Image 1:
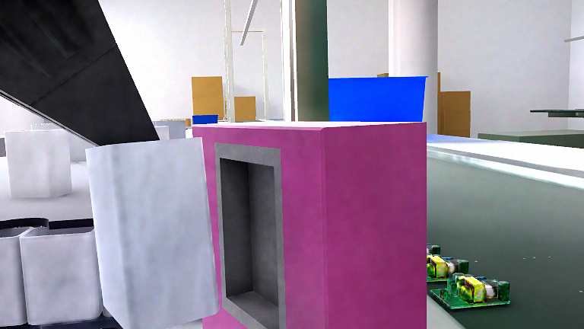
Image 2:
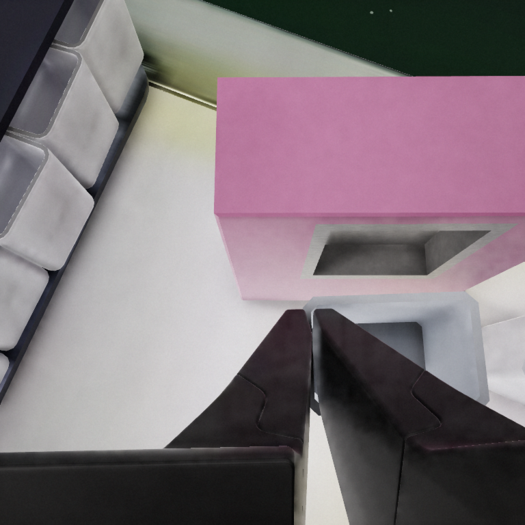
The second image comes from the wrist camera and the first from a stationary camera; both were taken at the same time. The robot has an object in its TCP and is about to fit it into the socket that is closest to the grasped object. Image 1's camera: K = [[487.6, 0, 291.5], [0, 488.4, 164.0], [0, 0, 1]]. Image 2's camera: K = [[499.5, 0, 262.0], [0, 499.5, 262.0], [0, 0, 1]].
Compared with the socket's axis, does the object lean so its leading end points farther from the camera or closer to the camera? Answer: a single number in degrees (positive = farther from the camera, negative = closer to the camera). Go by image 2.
-2
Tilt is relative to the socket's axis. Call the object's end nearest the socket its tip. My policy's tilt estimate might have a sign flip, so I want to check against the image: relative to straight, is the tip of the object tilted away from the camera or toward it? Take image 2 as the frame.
The tip is tilted toward the camera.
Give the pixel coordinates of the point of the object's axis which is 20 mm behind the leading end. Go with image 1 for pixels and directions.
(121, 231)
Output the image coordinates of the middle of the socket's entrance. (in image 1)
(247, 240)
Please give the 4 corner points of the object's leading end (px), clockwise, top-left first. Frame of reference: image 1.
(163, 142), (204, 136), (222, 311), (179, 285)
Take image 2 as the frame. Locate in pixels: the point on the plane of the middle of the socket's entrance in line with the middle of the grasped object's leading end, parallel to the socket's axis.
(371, 249)
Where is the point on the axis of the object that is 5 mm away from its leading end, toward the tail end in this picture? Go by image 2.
(375, 327)
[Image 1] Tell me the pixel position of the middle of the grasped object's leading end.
(190, 219)
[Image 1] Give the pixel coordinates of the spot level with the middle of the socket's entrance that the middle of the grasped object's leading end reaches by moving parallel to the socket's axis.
(237, 212)
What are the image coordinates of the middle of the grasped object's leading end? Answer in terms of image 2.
(374, 308)
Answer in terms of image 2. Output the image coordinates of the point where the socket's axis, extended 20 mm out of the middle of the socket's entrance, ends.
(391, 328)
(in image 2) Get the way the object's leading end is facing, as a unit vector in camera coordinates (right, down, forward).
[-0.02, -0.98, 0.22]
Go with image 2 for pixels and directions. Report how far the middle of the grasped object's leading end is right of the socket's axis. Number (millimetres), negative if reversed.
-4
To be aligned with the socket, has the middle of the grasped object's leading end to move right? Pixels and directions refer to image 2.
yes
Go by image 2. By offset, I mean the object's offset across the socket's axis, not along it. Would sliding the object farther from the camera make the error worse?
No
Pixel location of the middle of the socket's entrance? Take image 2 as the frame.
(386, 256)
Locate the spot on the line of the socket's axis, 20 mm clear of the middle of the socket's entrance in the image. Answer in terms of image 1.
(184, 251)
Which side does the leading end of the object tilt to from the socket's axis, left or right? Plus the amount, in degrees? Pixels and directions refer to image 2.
left, 1°
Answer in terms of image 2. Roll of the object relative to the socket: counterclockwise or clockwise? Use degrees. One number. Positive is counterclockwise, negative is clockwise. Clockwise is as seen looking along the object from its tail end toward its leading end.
5
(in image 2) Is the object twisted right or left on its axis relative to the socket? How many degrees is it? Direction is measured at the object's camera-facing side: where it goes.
left, 5°
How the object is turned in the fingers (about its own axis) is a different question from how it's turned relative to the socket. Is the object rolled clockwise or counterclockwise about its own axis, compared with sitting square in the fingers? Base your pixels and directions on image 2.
counterclockwise
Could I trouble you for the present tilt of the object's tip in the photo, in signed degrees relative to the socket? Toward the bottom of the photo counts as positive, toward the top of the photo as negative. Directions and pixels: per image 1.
-2°
